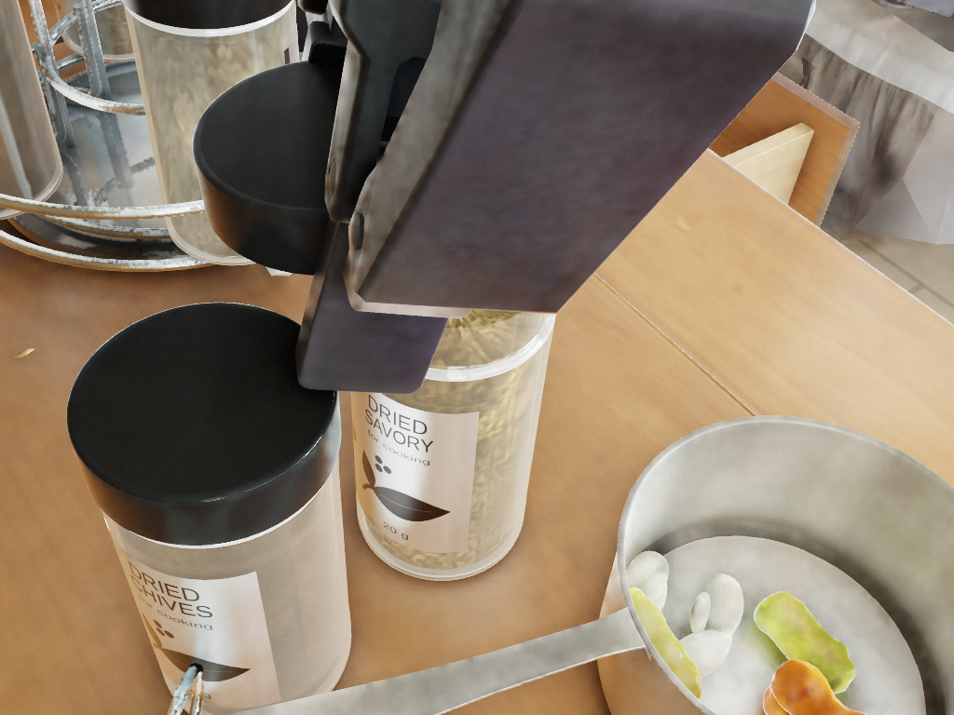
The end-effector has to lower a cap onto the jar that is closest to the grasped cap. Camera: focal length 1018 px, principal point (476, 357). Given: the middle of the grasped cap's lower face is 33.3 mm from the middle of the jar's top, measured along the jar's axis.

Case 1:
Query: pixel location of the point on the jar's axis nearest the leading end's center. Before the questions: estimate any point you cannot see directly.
(458, 161)

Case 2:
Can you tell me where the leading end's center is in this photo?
(336, 189)

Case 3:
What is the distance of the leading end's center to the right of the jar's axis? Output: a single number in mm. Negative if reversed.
-22

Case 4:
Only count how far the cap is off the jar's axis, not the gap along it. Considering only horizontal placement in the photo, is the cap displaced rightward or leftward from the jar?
It's displaced leftward.

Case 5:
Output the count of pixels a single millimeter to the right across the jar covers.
4.9

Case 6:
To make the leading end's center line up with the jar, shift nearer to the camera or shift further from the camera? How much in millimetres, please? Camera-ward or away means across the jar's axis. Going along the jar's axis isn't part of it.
8 mm further

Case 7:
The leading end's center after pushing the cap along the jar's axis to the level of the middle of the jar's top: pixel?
(343, 324)

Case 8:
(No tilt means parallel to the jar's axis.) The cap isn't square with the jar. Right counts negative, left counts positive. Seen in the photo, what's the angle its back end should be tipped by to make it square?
-3°

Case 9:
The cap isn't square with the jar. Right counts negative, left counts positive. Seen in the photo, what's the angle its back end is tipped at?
3°

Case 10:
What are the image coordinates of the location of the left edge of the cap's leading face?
(205, 192)

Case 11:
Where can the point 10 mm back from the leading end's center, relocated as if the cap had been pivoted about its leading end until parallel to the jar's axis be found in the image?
(333, 141)

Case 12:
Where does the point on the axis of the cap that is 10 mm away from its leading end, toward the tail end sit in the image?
(330, 141)

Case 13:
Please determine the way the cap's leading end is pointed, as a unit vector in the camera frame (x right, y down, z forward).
[-0.01, 0.68, 0.73]

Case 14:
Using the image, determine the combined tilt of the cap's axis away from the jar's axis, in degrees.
3
